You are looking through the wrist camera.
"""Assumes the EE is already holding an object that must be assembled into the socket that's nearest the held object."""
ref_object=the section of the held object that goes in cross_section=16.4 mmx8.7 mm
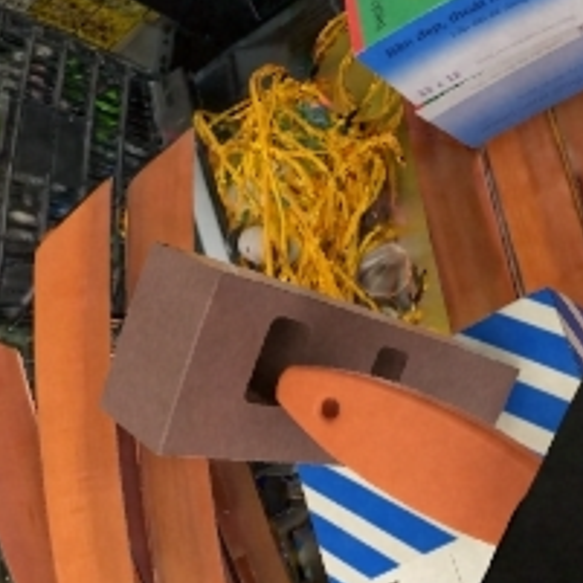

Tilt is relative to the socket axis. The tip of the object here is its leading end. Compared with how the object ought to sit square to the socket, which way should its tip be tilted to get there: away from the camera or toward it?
Away from the camera
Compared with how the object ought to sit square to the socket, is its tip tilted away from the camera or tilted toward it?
Toward it
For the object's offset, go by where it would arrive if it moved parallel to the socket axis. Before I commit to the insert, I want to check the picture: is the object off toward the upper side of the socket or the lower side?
It's off toward the lower side in the picture.
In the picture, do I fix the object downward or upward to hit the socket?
Fix it upward in the picture.
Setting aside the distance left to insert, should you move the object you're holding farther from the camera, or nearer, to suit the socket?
Nearer
